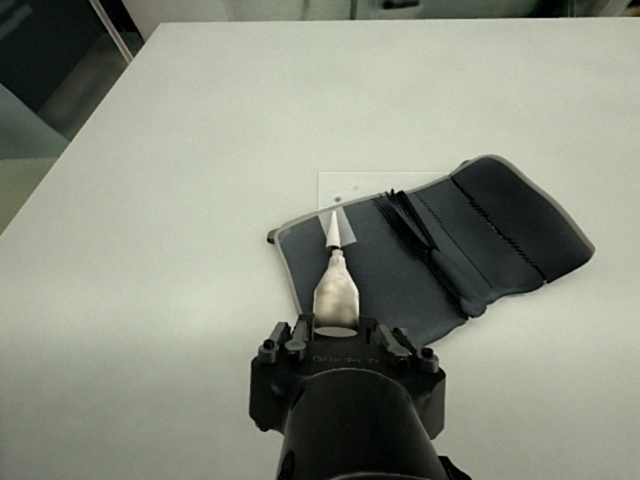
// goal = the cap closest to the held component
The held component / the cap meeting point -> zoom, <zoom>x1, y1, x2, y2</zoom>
<zoom>290, 210, 390, 310</zoom>
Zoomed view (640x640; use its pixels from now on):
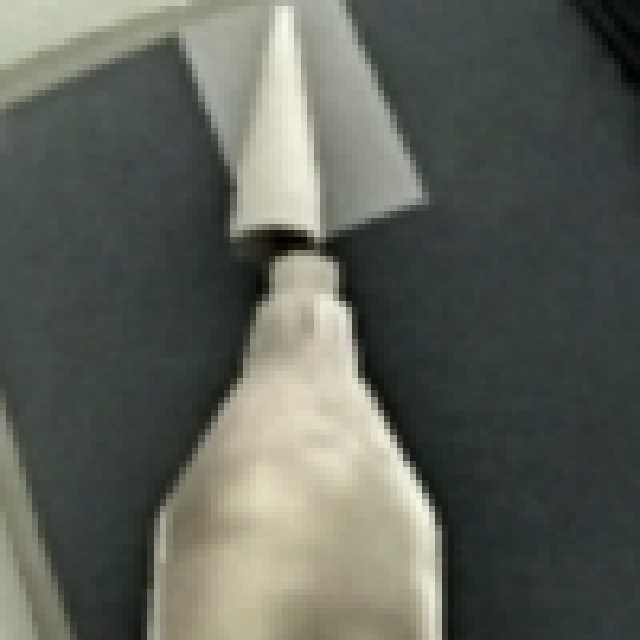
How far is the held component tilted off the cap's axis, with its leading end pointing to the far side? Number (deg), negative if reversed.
+4
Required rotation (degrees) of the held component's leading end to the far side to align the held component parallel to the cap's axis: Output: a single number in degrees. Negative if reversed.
-4
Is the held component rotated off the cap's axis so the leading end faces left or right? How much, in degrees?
0 deg
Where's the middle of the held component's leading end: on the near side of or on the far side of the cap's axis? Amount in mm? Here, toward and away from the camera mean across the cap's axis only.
Unclear from this view: somewhere between 1.0 mm to the far side and 12.0 mm to the far side. A closer look or another angle would help.
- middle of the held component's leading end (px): (304, 269)
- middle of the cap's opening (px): (276, 246)
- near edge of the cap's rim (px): (276, 227)
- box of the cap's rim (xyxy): [237, 227, 314, 264]
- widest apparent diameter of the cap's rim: 77 px
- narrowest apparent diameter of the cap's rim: 36 px
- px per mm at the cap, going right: 5.8
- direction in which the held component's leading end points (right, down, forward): [0.07, -0.83, 0.56]
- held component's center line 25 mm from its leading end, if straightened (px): (301, 402)
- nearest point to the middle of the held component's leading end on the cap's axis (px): (275, 254)
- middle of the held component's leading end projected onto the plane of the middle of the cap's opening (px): (304, 261)
